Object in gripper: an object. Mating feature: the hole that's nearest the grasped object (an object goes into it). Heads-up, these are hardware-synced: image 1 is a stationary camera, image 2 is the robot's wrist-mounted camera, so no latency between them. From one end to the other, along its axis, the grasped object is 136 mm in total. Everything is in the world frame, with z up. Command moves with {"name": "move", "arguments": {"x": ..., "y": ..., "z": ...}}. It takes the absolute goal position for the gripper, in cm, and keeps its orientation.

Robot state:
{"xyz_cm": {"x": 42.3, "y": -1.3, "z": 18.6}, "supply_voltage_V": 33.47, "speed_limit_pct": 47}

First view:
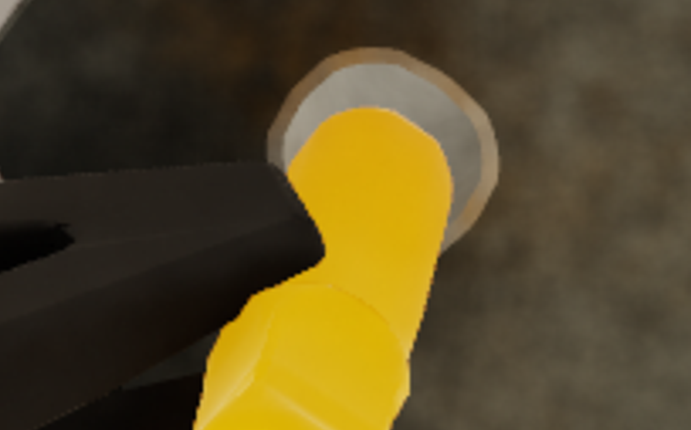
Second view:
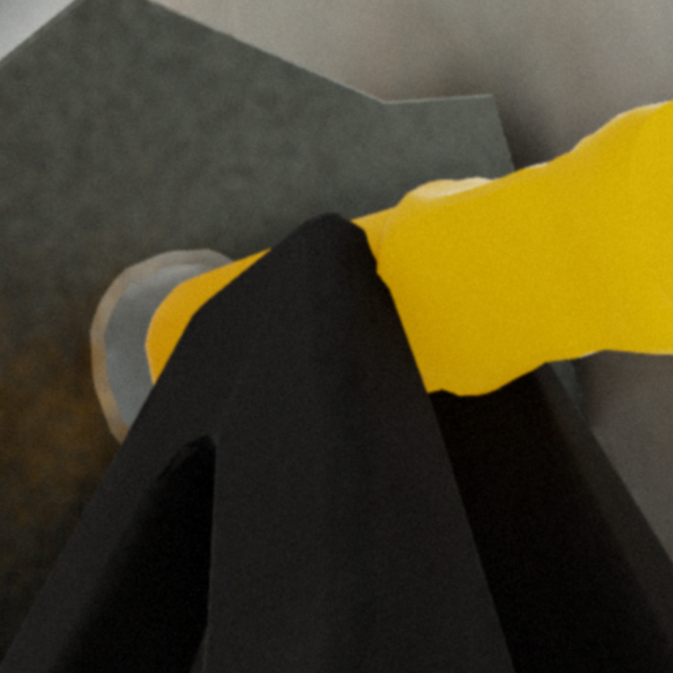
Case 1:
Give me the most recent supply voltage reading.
33.47 V
